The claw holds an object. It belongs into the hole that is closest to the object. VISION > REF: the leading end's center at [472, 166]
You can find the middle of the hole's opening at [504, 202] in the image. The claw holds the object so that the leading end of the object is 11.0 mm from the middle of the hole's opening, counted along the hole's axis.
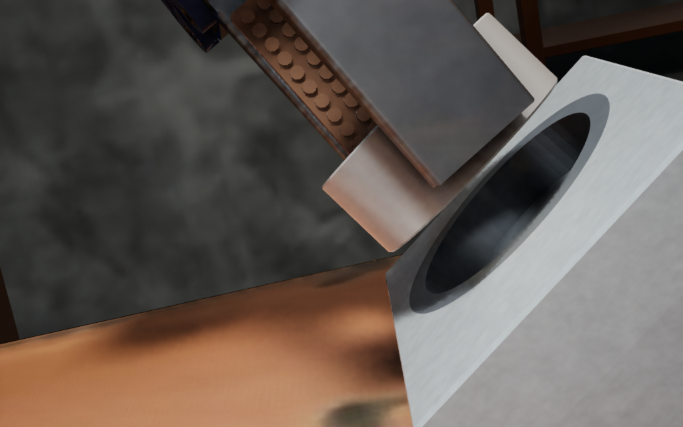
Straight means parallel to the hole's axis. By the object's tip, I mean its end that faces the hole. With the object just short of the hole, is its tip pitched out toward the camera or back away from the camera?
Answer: Out toward the camera

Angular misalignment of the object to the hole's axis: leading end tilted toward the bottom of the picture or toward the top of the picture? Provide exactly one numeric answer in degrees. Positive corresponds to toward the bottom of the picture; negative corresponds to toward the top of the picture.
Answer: 2

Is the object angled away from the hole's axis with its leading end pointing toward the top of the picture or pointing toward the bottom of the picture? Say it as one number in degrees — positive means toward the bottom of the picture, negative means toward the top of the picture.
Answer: 2

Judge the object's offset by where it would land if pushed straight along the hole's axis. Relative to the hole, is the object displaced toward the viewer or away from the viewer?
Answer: Toward the viewer

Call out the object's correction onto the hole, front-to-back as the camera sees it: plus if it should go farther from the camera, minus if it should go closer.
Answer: +7 mm

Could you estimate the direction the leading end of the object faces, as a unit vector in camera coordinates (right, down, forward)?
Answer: [0.72, 0.69, 0.01]

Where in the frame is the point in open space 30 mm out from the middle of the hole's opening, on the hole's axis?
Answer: [391, 103]

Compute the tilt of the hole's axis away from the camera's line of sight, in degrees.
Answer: 76

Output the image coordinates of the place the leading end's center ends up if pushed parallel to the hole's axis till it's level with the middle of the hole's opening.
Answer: [514, 203]
